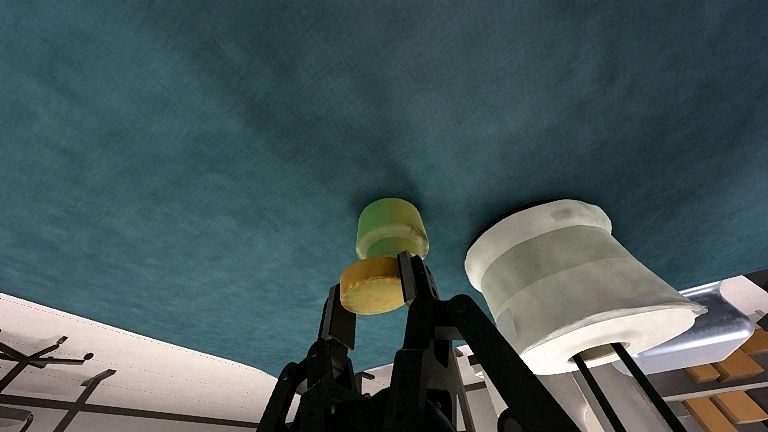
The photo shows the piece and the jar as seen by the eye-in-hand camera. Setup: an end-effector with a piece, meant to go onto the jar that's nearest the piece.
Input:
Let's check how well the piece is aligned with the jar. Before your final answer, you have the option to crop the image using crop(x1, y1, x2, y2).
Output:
crop(290, 180, 460, 350)
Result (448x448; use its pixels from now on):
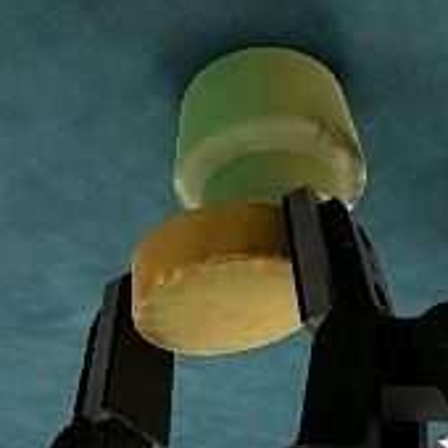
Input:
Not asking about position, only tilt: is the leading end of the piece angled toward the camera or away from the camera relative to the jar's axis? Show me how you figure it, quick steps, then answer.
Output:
Leading end at (224, 257)
10 mm back along its center line: (230, 292)
If it were straight, that would be at (225, 292)
The difference has a component of 1.2 px away from the camera
At about 2.22 px/mm, that's 1.2 / 2.22 = 0.5 mm
Its back end leans asin(0.5 / 10) = 3° that way, so its leading end points toward the camera
So: Toward
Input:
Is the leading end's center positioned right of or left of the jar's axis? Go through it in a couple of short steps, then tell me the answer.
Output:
Leading end at (224, 257), jar at (275, 235)
Gap along the axis ≈ 11.4 mm
Pushed straight on, it lands at (223, 220)
Its miss has a component of 50.5 px left
Scale that way ≈ 3.63 px/mm
Offset = 50.5 / 3.63 = 13.9 mm
So: Left
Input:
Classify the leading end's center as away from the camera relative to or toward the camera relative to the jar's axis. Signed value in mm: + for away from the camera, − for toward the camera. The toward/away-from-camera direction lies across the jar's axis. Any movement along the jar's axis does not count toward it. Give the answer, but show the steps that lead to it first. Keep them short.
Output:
Leading end at (224, 257), jar at (275, 235)
Gap along the axis ≈ 11.4 mm
Pushed straight on, it lands at (223, 220)
Its miss has a component of 18.1 px toward the camera
Scale that way ≈ 2.21 px/mm
Offset = 18.1 / 2.21 = 8.2 mm
So: -8.2
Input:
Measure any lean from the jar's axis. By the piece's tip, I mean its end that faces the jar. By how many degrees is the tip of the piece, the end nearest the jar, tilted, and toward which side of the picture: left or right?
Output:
6° to the left
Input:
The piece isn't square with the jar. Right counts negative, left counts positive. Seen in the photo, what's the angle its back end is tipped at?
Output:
-6°
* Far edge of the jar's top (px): (276, 277)
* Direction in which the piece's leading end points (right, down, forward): [-0.16, -0.68, 0.71]
